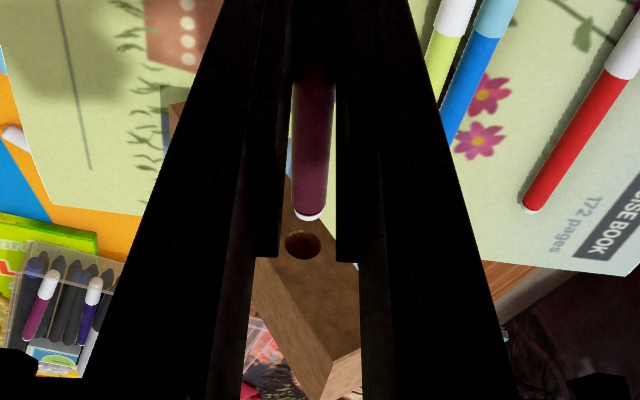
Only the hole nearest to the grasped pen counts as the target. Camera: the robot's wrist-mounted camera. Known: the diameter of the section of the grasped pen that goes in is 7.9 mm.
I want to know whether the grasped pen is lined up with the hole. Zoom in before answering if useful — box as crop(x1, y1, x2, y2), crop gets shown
crop(190, 100, 400, 310)
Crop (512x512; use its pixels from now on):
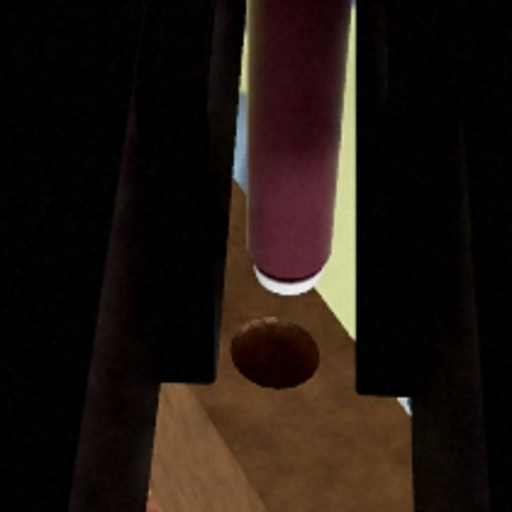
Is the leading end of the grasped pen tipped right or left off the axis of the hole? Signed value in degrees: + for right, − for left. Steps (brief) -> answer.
Leading end at x=288, y=276
30 mm back along its center line: x=298, y=44
If it were straight, that would be at x=344, y=27
The difference has a component of 40.8 px left
At about 12.66 px/mm, that's 40.8 / 12.66 = 3.2 mm
Its back end leans asin(3.2 / 30) = 6° that way, so its leading end points right
=> 6
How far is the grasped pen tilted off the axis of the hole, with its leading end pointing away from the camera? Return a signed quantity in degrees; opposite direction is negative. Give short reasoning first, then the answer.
If it were straight, the grasped pen would be seen about 43° from end-on
It's seen about 37° from end-on
Its back end leans 43 - 37 = 6° closer to the camera, so its leading end points farther from the camera
=> 6
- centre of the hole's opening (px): x=275, y=352
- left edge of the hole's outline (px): x=230, y=342
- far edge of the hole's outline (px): x=282, y=319
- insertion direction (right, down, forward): [-0.16, 0.68, 0.72]
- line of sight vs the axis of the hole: 39°
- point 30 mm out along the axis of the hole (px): x=324, y=136
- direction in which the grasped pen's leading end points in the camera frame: [-0.04, 0.63, 0.78]
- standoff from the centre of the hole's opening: 11.8 mm
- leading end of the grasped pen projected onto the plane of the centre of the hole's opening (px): x=270, y=353
